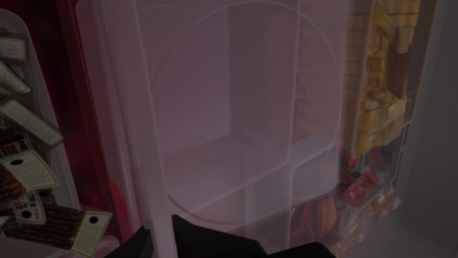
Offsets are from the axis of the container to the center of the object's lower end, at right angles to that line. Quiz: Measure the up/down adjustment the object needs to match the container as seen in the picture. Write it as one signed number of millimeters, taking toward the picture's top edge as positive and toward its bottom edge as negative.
+14 mm

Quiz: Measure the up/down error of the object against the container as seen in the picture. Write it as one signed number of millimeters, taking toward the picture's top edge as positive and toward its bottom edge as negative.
-14 mm

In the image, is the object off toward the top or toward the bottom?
Bottom

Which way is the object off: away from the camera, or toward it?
toward

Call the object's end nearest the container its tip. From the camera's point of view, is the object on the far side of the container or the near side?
The near side

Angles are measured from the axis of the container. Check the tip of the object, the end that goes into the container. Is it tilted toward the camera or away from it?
Away from it
